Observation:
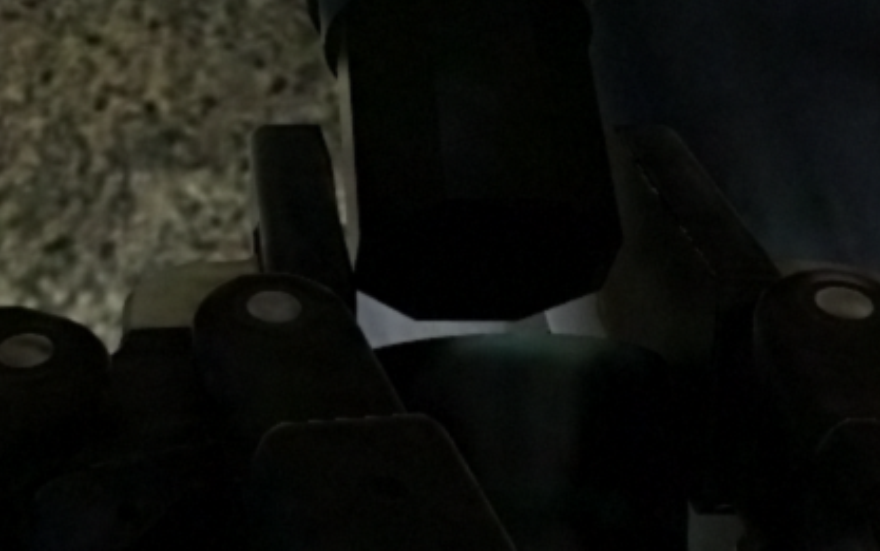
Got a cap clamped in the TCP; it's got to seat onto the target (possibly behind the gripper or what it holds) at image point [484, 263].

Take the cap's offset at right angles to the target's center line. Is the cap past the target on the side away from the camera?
Yes
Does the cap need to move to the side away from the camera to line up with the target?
No
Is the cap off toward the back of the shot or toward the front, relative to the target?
Toward the back
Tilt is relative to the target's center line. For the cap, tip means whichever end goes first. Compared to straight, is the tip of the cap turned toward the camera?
Yes
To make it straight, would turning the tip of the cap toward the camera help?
No
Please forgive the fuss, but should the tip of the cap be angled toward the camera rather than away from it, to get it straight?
No
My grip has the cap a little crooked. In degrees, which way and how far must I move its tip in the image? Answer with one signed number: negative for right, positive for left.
2°
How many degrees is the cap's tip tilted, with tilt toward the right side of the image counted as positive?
2°
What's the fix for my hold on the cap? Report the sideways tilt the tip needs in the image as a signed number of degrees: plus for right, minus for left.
-2°
